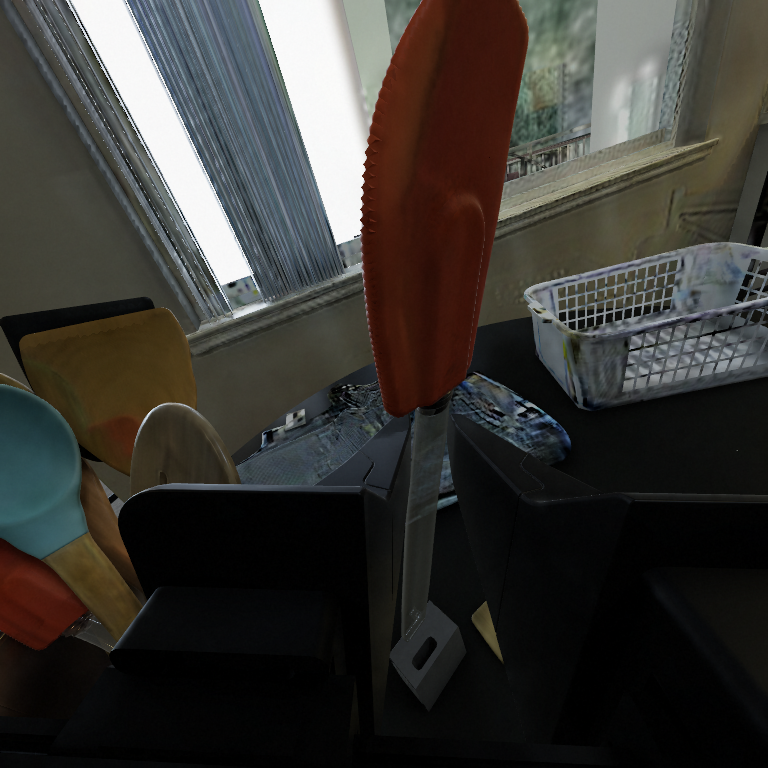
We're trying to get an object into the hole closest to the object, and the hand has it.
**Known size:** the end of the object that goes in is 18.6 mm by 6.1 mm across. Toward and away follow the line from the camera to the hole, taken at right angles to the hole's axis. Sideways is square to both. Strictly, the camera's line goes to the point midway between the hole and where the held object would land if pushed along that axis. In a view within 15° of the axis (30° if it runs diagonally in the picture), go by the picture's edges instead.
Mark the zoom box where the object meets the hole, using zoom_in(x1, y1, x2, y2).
zoom_in(340, 550, 500, 710)
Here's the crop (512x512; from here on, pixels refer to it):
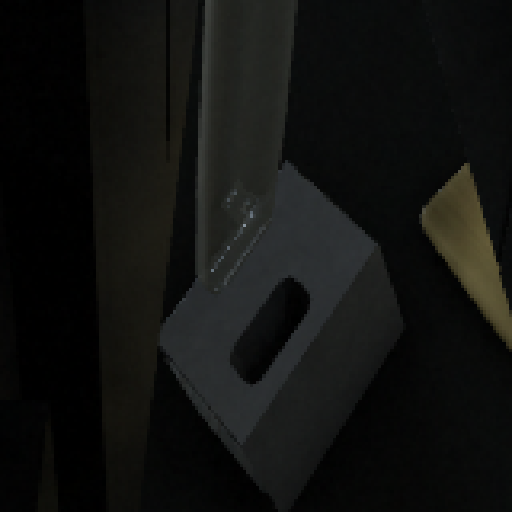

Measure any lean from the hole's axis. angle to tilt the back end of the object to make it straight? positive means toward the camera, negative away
-8°
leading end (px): (234, 248)
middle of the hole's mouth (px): (270, 328)
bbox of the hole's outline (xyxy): [231, 278, 310, 382]
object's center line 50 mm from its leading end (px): (245, 119)
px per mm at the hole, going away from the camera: 5.8
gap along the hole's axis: 36.4 mm
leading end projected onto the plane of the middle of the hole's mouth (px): (272, 327)
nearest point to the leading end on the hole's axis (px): (232, 250)
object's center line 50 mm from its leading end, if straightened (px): (169, 111)
